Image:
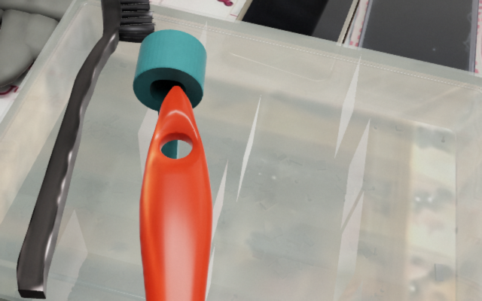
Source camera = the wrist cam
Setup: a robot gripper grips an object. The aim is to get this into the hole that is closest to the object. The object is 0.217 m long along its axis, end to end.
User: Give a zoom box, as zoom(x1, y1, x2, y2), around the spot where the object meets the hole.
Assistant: zoom(100, 40, 240, 180)
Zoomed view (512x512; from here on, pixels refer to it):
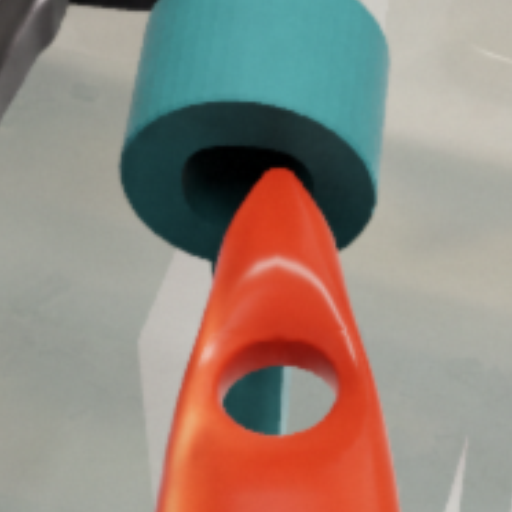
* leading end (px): (279, 179)
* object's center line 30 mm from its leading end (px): (278, 430)
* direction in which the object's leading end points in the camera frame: [-0.06, -0.81, 0.58]
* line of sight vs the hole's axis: 49.1 degrees

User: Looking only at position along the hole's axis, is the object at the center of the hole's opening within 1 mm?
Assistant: yes

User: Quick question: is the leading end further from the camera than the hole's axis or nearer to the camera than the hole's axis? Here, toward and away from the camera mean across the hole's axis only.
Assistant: nearer

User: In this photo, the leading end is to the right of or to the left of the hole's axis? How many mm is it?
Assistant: right, 2.9 mm

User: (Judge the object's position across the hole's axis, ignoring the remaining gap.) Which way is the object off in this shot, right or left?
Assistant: It's off to the right.

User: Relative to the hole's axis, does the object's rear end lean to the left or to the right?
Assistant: right
